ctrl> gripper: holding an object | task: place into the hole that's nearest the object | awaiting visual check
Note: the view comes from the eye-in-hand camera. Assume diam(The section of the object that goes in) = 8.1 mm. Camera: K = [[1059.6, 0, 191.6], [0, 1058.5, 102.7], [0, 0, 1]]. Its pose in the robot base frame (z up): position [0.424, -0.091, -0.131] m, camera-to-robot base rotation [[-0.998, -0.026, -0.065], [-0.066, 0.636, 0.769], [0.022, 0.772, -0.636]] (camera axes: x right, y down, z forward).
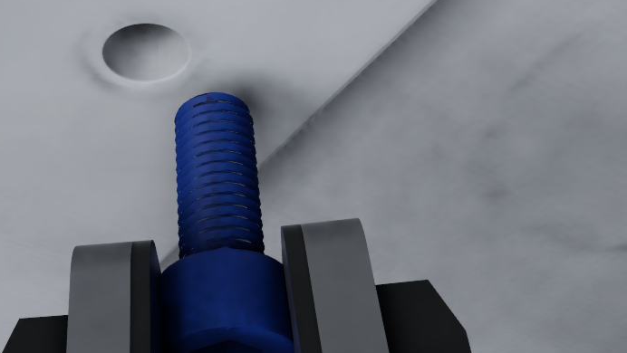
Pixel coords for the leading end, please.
(213, 117)
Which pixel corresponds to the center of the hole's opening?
(146, 54)
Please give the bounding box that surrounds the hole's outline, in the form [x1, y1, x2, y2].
[103, 25, 189, 82]
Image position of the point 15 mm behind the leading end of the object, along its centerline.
(221, 238)
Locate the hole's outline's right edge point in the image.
(189, 53)
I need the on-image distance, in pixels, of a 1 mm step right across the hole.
9.5
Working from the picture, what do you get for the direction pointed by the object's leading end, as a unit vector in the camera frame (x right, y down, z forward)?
[-0.03, -0.76, 0.65]
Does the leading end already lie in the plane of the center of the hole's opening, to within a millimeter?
No
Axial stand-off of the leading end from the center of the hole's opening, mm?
5 mm
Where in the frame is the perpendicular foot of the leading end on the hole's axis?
(146, 93)
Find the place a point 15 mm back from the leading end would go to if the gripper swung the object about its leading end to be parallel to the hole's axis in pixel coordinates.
(218, 239)
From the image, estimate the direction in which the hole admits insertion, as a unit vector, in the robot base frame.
[0.00, 0.00, -1.00]
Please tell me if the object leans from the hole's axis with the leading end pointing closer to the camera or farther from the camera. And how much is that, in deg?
1° farther
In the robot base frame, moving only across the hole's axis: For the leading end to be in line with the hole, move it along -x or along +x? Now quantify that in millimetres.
7 mm +x
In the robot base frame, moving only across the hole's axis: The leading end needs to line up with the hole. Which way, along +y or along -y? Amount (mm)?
4 mm -y
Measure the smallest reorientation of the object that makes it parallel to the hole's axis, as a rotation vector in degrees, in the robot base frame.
[-1, 1, 0]
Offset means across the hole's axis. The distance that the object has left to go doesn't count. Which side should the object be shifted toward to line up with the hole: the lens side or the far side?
the lens side
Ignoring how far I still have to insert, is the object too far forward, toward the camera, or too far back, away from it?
It's too far back.
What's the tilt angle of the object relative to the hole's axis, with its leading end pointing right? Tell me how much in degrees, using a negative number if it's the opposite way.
-1
